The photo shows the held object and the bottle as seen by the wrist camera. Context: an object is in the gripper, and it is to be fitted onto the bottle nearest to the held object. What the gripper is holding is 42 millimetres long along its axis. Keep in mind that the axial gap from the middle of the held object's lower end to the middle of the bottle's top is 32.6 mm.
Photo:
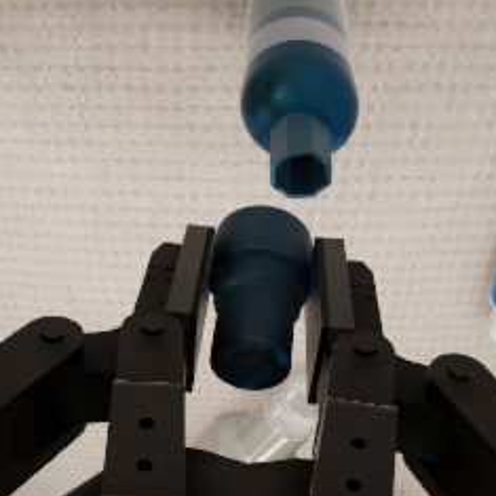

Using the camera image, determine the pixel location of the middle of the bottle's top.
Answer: (300, 175)
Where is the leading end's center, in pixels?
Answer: (264, 240)
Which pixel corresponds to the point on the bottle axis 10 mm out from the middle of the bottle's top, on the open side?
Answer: (301, 198)
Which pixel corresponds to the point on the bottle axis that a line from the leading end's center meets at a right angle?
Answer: (302, 256)
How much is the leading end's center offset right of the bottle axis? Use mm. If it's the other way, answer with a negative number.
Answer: -10
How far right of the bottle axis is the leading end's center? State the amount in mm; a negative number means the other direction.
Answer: -10
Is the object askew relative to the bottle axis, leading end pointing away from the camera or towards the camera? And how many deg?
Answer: away, 3°
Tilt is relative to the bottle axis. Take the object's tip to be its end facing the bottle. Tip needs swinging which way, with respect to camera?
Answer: Toward the camera.
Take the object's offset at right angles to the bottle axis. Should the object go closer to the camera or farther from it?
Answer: Farther
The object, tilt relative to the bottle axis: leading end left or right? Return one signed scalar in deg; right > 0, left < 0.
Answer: +1
